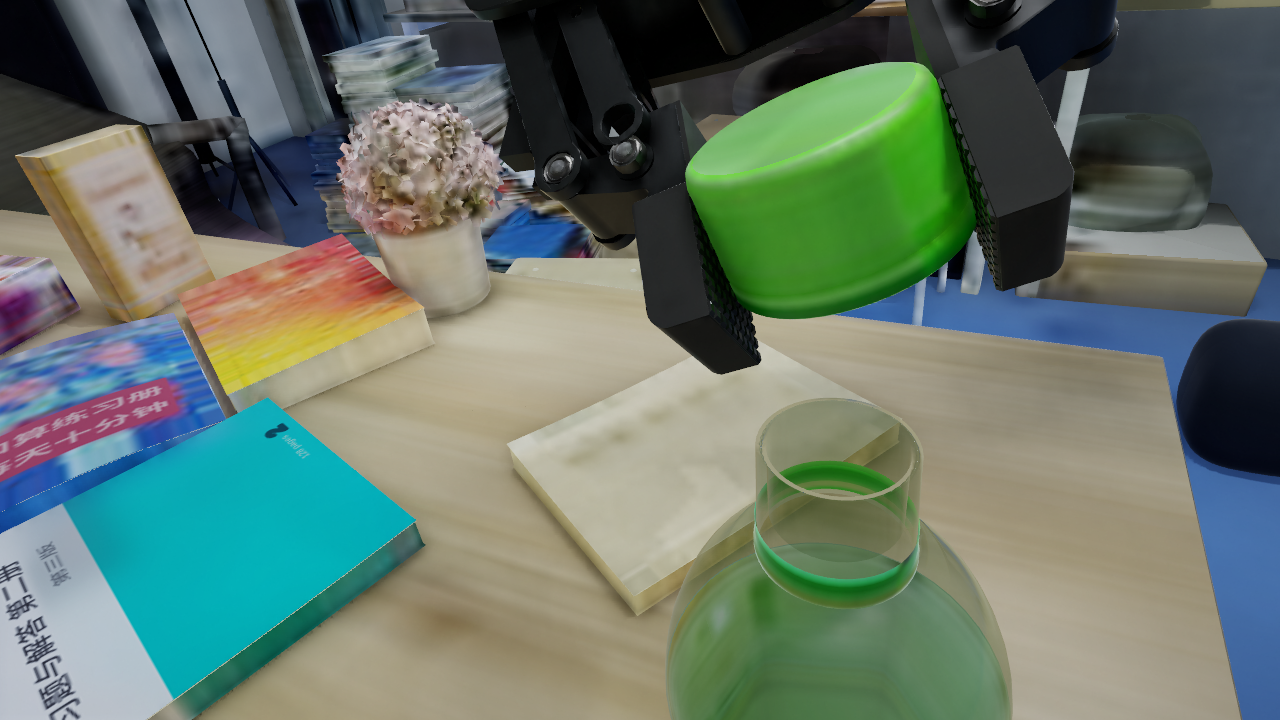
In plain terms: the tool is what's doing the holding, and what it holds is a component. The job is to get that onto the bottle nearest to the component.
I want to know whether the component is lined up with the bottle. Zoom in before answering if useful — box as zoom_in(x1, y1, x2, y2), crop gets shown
zoom_in(620, 80, 1190, 650)
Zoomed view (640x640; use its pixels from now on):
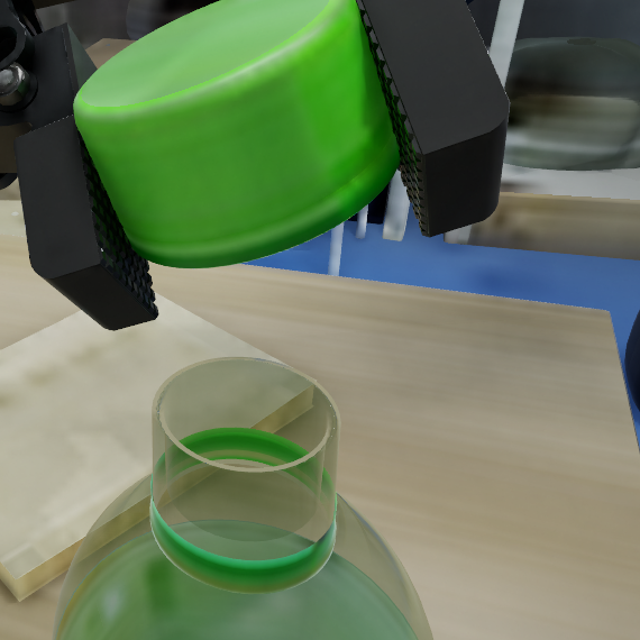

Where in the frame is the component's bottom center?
(255, 190)

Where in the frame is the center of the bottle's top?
(243, 411)

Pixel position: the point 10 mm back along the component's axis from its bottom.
(227, 110)

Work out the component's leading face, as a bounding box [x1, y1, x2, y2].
[129, 121, 402, 269]

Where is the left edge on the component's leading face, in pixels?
(130, 226)

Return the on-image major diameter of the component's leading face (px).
287

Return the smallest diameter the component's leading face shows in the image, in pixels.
119

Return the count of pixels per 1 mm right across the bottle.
7.6

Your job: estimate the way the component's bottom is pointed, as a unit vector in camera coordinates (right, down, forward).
[0.43, 0.78, 0.45]

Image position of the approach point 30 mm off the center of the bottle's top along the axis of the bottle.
(257, 213)

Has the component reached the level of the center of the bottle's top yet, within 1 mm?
No

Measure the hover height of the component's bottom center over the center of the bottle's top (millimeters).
33.8

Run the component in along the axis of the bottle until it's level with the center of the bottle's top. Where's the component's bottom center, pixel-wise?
(241, 419)

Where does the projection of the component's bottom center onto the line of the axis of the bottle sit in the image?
(259, 184)

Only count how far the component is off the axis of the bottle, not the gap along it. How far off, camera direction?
1.7 mm too close to the camera.

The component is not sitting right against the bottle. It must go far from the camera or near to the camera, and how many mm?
Far from the camera, by 1.7 mm.

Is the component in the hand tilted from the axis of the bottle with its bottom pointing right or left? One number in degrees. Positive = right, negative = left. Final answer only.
20

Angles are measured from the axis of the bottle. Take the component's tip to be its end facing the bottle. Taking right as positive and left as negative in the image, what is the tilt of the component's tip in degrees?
20°

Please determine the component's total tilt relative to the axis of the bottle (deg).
20
